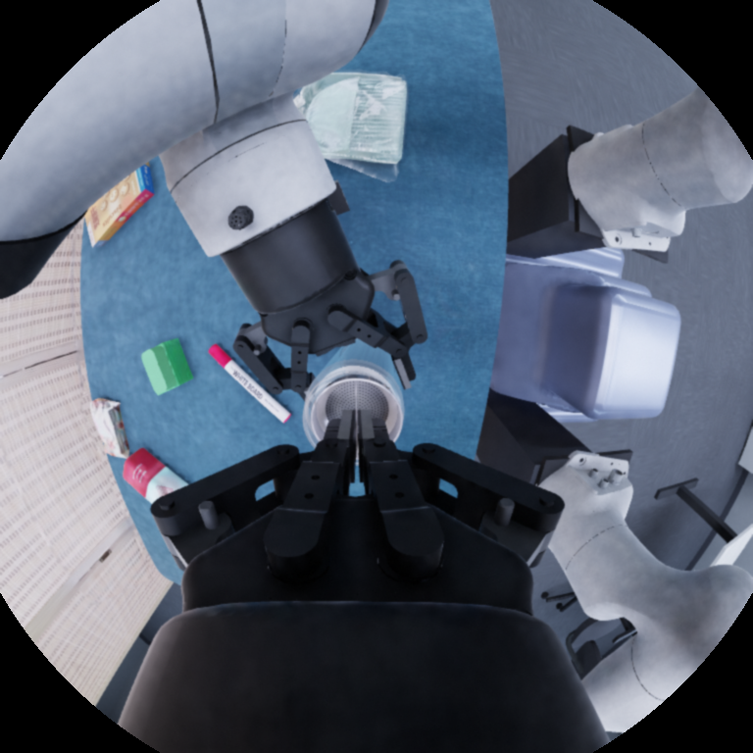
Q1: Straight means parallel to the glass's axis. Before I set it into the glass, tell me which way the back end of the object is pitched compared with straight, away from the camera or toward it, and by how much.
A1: Away from the camera by 3°
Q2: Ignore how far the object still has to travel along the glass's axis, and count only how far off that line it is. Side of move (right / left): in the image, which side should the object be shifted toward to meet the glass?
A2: Left
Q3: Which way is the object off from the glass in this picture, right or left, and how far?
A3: Right, 2 mm
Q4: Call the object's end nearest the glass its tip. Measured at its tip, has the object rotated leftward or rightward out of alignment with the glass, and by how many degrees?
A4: Leftward, 5°
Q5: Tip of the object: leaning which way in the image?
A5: Left
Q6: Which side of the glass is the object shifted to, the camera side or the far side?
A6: The camera side, 13 mm.
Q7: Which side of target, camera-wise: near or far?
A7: Near.
